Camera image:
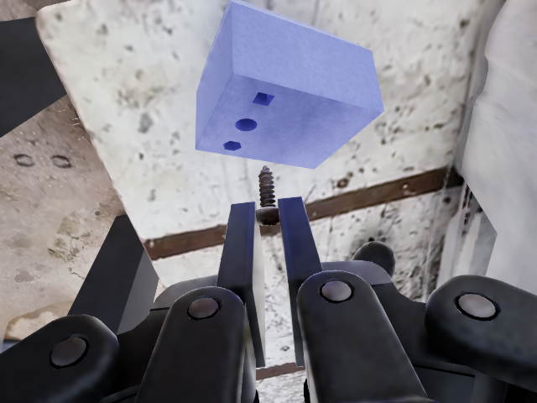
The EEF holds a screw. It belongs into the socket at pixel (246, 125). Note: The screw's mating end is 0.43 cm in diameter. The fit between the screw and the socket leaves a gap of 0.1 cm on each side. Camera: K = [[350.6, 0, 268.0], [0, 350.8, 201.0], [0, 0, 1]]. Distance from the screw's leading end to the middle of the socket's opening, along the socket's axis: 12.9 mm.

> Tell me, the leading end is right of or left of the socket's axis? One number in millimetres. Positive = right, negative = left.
4.8

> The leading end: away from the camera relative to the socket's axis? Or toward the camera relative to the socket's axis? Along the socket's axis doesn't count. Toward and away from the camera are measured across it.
away

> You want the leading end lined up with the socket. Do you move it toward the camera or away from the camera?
toward
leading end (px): (264, 166)
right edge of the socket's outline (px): (257, 124)
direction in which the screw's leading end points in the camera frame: [-0.06, -0.92, 0.38]
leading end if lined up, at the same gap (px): (247, 164)
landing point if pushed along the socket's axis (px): (262, 127)
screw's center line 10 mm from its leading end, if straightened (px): (266, 199)
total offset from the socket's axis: 5.1 mm
